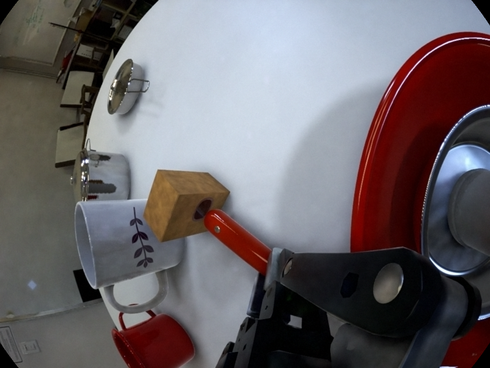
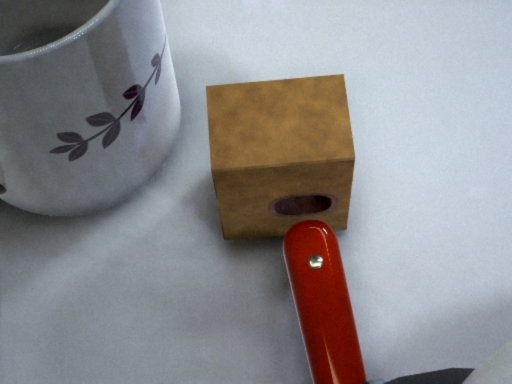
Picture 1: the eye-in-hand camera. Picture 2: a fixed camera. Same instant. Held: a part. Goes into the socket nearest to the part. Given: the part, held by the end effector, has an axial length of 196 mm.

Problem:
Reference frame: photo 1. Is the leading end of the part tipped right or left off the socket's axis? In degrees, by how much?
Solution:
left, 4 degrees

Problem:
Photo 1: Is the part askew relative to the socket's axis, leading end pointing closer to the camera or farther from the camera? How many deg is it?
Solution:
farther, 4 degrees

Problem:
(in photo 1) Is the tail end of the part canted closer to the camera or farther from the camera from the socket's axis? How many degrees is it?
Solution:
closer, 4 degrees

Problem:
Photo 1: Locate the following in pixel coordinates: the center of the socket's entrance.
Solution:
[202, 209]

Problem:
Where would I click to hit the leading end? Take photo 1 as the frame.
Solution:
[207, 214]

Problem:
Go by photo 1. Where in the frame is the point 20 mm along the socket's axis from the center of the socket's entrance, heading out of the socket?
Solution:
[219, 227]

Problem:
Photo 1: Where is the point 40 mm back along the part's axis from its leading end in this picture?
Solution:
[248, 247]

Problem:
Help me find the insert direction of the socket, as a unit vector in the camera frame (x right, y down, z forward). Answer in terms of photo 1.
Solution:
[-0.70, -0.55, 0.45]

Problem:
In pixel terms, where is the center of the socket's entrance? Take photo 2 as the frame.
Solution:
[302, 205]

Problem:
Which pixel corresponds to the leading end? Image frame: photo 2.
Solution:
[305, 222]

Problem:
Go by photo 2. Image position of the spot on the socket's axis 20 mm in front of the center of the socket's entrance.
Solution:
[309, 262]

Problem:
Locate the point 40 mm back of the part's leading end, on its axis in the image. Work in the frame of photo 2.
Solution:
[330, 339]

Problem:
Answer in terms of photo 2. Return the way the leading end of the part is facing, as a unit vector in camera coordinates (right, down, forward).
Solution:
[-0.17, -0.88, 0.45]

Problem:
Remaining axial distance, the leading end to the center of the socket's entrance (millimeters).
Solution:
6 mm

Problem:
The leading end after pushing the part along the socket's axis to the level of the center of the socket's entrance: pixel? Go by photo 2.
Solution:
[303, 205]

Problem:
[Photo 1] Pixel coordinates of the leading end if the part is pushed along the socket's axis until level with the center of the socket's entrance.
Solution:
[203, 209]
